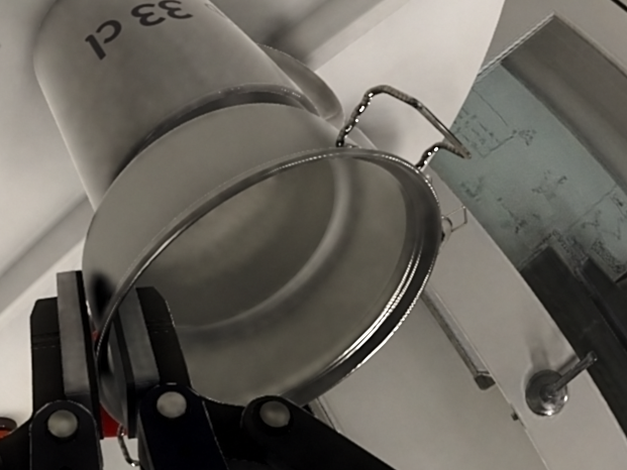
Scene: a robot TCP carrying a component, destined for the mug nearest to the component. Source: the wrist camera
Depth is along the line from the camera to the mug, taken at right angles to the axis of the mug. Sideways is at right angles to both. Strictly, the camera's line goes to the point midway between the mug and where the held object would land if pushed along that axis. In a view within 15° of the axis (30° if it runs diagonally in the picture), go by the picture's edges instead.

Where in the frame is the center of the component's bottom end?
(225, 235)
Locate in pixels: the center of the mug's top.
(221, 188)
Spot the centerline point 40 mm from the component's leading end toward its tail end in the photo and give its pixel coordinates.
(292, 332)
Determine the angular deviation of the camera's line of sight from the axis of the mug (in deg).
54°
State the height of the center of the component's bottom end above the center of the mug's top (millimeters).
19.2 mm
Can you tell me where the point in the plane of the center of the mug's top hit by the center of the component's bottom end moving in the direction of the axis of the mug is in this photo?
(198, 191)
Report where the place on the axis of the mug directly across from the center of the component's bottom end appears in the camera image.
(248, 231)
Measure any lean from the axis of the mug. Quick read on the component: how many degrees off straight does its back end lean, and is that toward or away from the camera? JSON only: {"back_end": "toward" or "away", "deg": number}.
{"back_end": "toward", "deg": 12}
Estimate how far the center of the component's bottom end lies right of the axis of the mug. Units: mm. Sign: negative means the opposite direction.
-6.6
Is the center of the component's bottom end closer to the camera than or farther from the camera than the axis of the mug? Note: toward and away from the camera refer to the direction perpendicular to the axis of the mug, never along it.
closer
